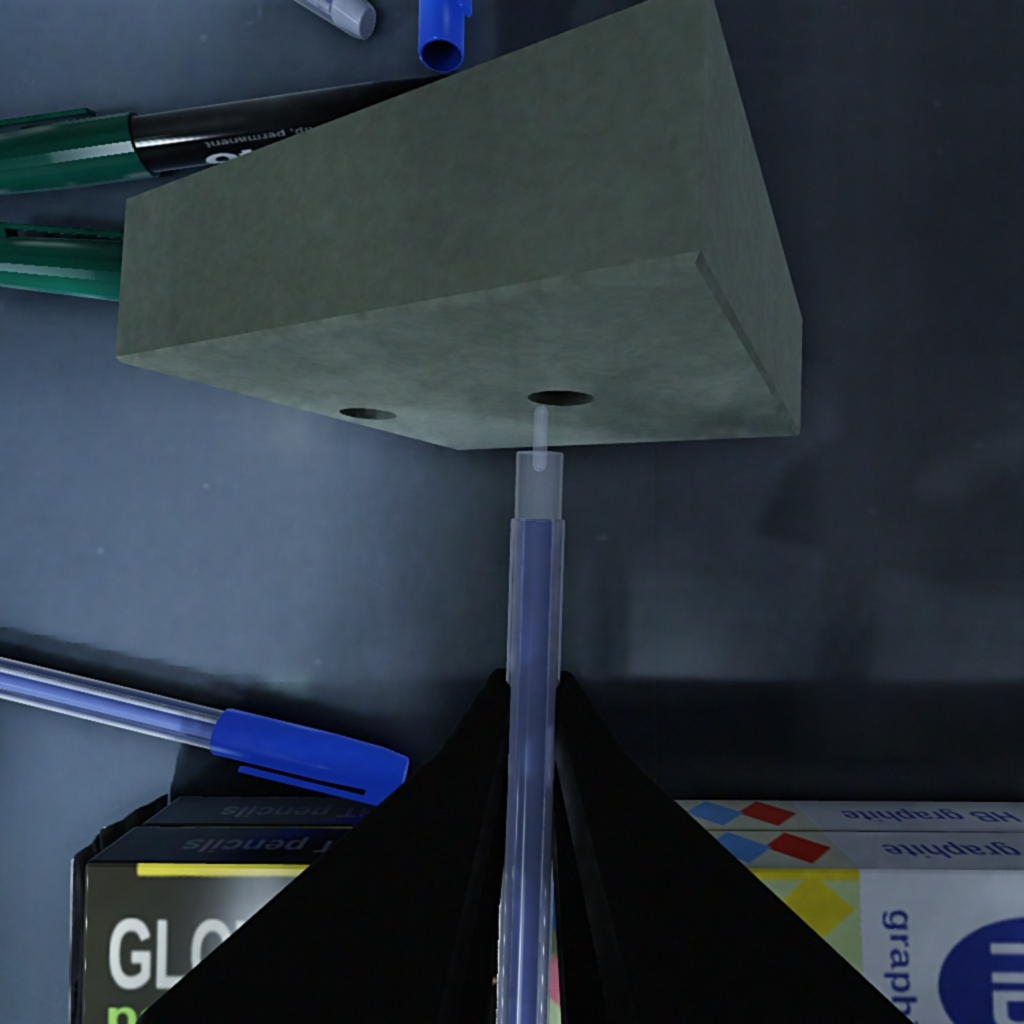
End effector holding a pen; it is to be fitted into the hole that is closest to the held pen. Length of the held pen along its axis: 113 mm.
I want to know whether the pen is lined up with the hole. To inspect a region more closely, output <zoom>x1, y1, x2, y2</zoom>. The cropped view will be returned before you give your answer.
<zoom>390, 320, 650, 580</zoom>
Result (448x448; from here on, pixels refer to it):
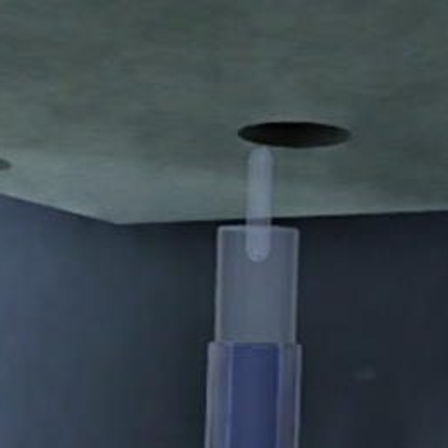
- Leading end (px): [261, 146]
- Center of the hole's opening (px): [294, 135]
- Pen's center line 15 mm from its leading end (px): [256, 306]
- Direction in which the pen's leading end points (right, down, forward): [0.03, -1.00, -0.01]
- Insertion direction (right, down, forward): [0.04, -1.00, 0.05]
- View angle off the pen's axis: 81 degrees

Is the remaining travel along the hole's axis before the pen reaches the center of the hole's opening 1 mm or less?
Yes
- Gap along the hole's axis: 0.2 mm
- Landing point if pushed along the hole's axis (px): [261, 144]
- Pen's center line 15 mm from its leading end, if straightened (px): [255, 306]

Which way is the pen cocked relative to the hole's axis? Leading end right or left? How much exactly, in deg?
0 degrees

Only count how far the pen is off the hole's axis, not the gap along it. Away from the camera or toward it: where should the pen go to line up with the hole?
Toward it

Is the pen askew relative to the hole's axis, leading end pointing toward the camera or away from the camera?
Toward
